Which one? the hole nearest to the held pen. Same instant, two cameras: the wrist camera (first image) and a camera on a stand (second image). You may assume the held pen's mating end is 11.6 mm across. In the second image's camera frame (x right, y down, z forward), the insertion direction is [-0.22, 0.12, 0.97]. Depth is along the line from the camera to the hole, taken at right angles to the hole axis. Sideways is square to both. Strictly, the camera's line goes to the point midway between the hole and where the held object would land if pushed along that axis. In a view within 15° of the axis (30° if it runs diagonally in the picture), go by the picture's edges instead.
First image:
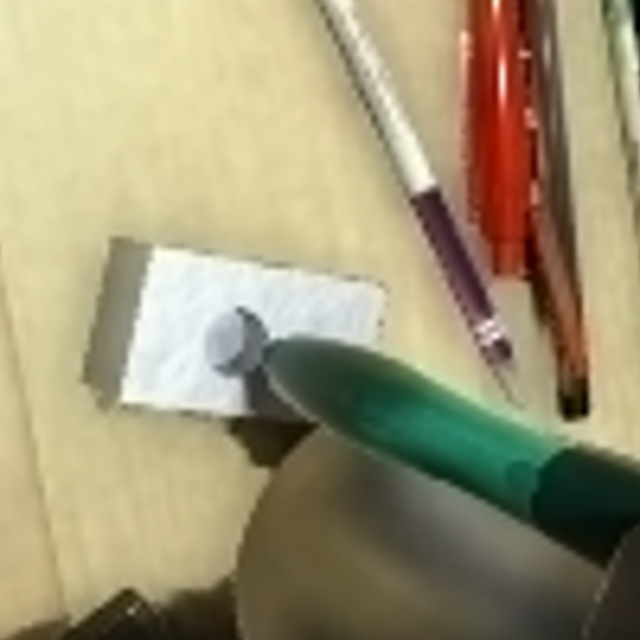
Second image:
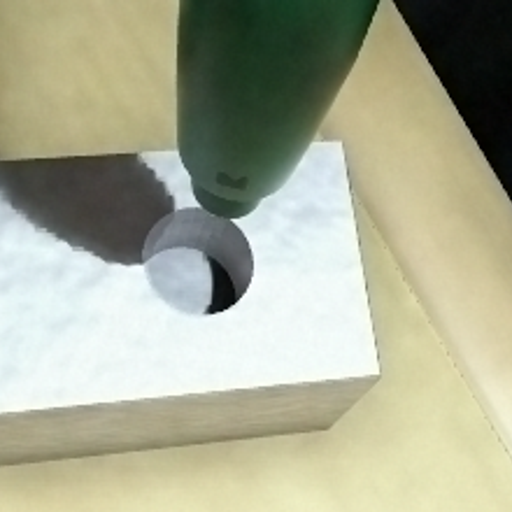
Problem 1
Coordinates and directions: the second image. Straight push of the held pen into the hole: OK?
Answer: Not yet. Tilt the held pen's tail end 2.6° right, pivoting on its leading end. Then push it straight in.
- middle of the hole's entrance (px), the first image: (236, 342)
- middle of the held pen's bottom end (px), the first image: (277, 356)
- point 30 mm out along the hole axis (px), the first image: (296, 365)
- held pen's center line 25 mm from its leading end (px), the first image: (338, 385)
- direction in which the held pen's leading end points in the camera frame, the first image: [-0.56, -0.03, 0.83]
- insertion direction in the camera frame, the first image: [-0.54, 0.02, 0.84]
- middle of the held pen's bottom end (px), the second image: (226, 189)
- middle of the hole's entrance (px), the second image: (198, 261)
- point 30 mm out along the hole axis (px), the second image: (241, 146)
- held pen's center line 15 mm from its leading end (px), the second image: (246, 113)
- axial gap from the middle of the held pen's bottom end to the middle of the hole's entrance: 21.1 mm
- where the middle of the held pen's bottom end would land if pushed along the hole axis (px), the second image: (198, 264)
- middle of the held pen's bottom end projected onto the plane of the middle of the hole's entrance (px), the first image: (236, 341)
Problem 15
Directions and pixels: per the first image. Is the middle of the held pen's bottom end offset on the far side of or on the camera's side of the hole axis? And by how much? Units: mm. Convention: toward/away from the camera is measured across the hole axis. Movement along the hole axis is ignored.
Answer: 0.0 mm
